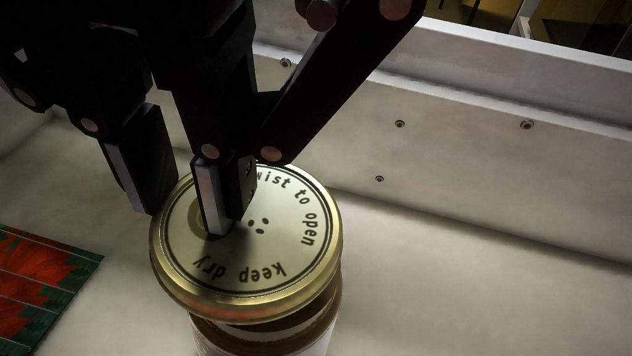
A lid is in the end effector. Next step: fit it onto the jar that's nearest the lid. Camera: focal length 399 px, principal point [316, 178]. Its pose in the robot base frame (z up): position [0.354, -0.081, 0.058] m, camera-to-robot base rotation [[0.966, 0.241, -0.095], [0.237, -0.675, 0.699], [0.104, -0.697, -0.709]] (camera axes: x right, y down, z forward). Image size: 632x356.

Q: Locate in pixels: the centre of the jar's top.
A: [266, 258]
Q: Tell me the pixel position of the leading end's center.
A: [249, 233]
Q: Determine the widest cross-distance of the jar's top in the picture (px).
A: 154
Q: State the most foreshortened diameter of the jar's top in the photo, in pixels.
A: 131
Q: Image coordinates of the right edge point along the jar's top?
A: [340, 256]
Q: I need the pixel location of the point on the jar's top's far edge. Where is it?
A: [265, 200]
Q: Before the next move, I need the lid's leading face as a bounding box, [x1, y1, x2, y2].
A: [150, 168, 342, 325]
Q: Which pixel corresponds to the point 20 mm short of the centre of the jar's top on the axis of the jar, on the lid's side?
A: [267, 230]
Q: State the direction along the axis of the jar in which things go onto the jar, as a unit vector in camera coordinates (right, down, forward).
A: [-0.10, 0.70, 0.71]
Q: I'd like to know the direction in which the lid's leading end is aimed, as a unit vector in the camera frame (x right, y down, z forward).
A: [-0.10, 0.69, 0.71]
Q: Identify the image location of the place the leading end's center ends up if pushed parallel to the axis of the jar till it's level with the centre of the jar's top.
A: [250, 265]
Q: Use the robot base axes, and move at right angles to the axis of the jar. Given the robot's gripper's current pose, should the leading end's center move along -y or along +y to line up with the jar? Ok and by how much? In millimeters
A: 5.5 mm +y
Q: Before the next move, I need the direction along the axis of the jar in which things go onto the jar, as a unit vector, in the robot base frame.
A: [0.00, 0.00, -1.00]
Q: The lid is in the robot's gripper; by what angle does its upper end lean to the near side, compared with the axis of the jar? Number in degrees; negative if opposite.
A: 0.4
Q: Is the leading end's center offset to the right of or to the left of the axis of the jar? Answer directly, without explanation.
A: Left
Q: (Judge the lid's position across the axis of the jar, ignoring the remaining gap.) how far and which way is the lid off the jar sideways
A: 6.8 mm left
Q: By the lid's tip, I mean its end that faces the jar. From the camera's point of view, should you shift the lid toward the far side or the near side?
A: The far side
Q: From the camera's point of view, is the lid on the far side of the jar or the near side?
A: The near side
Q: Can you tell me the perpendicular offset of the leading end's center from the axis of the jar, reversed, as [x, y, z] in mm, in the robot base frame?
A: [5.3, 5.5, 0.0]
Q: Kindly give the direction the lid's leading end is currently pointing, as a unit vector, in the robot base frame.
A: [0.01, 0.01, -1.00]
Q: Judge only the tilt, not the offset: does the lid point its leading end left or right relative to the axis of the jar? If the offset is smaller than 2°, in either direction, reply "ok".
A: ok
